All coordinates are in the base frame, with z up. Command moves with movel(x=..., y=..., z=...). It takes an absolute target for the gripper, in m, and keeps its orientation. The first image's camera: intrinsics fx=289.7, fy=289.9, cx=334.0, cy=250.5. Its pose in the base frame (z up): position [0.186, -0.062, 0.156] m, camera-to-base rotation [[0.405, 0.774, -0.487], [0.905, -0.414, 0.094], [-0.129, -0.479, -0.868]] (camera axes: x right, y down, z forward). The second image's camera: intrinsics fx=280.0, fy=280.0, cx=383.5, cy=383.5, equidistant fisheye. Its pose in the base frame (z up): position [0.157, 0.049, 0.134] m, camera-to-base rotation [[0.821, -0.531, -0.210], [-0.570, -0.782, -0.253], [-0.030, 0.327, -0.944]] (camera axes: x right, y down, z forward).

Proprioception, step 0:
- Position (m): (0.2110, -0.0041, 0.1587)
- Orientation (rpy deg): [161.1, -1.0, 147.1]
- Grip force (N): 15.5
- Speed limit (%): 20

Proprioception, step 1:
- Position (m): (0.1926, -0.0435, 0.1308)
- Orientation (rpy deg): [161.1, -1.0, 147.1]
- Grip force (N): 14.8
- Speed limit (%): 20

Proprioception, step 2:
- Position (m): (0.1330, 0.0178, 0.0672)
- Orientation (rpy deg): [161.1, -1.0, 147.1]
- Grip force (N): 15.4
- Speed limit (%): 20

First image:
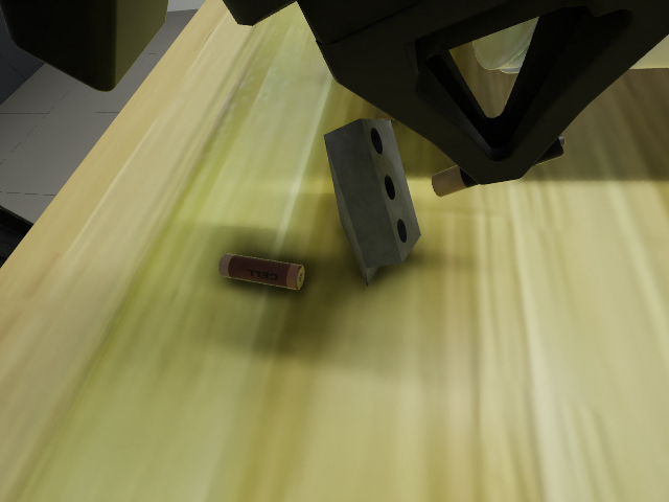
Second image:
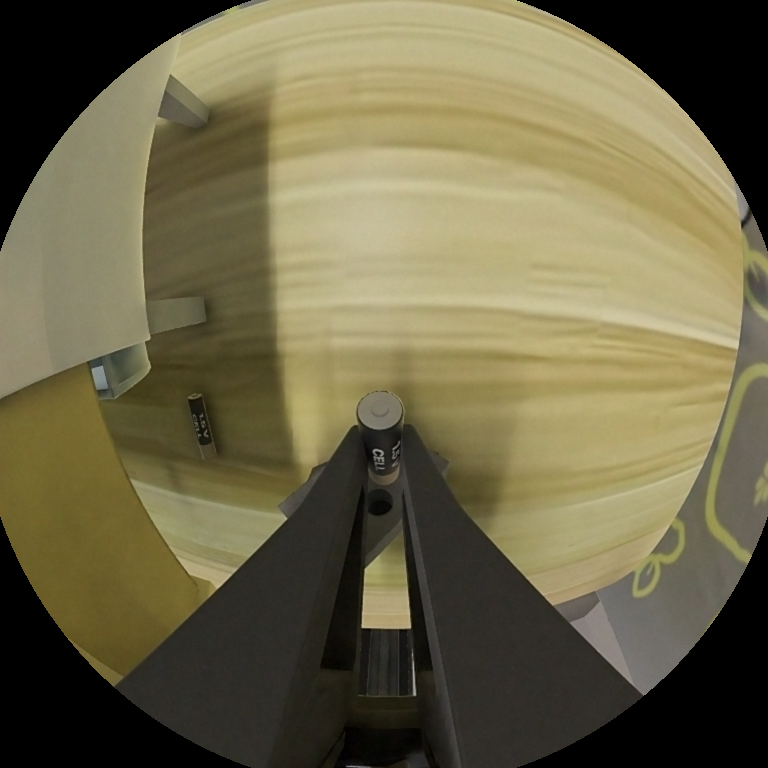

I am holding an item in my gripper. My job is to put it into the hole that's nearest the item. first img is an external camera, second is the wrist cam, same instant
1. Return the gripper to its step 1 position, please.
movel(x=0.1926, y=-0.0435, z=0.1308)
